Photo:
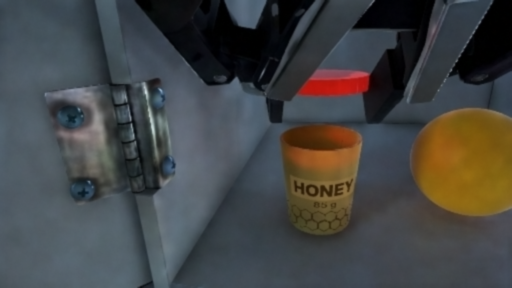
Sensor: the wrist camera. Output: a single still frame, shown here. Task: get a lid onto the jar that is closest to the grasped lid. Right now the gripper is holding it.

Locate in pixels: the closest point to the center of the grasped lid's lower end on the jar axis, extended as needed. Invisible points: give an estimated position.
(321, 90)
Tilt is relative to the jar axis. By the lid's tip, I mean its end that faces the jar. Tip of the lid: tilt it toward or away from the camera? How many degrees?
Away, 2°
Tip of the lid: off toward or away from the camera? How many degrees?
Toward, 2°
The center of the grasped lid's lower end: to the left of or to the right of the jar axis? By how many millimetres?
0.0 mm
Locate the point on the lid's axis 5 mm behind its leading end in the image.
(321, 79)
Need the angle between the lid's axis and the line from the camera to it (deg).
81
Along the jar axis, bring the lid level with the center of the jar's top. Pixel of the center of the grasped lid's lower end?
(320, 132)
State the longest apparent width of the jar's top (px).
83
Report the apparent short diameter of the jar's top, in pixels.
26
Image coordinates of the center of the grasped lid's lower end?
(321, 88)
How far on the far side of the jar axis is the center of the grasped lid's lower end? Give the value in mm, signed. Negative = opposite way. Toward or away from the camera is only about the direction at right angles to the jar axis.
7.6
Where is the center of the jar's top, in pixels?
(320, 136)
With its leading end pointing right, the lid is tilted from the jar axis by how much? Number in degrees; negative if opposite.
-1
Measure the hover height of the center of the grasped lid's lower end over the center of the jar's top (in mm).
25.5
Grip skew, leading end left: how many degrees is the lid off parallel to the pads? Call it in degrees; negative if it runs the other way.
-2
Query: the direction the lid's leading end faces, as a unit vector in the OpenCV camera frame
[0.03, 0.95, 0.32]
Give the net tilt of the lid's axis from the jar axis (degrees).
2
